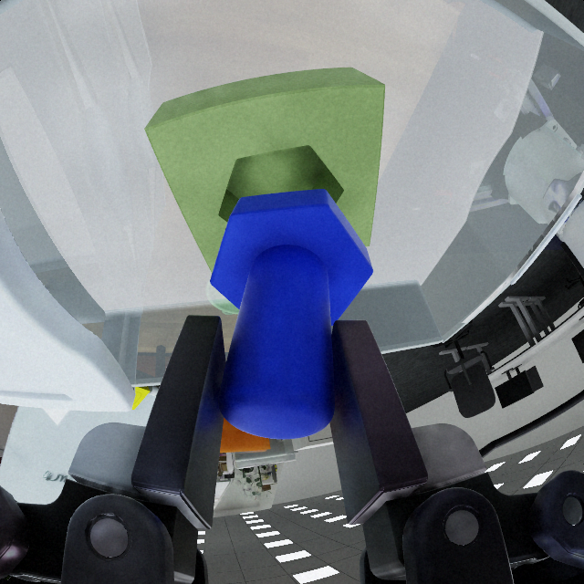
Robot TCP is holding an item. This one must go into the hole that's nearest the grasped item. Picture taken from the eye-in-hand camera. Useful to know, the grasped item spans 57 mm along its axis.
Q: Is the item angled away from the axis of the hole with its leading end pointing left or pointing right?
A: Right

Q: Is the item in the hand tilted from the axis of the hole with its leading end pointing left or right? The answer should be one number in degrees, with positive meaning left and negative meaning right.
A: -10

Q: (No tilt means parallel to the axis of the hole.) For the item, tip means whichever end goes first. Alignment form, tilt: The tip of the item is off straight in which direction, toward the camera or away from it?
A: The tip is off straight by 16° away from the camera.

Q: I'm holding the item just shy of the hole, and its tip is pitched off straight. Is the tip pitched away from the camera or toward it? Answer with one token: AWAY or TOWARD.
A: AWAY

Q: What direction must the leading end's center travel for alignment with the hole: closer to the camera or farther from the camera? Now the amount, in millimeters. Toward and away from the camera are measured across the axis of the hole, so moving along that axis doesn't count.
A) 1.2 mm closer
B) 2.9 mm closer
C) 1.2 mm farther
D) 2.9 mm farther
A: D

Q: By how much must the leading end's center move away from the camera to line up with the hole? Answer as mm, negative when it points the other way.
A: +2.9
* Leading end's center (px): (291, 254)
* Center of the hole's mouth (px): (281, 201)
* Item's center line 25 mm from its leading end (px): (285, 306)
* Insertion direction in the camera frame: [-0.18, -0.80, 0.57]
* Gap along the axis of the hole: 32.9 mm
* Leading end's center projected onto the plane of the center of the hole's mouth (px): (276, 196)
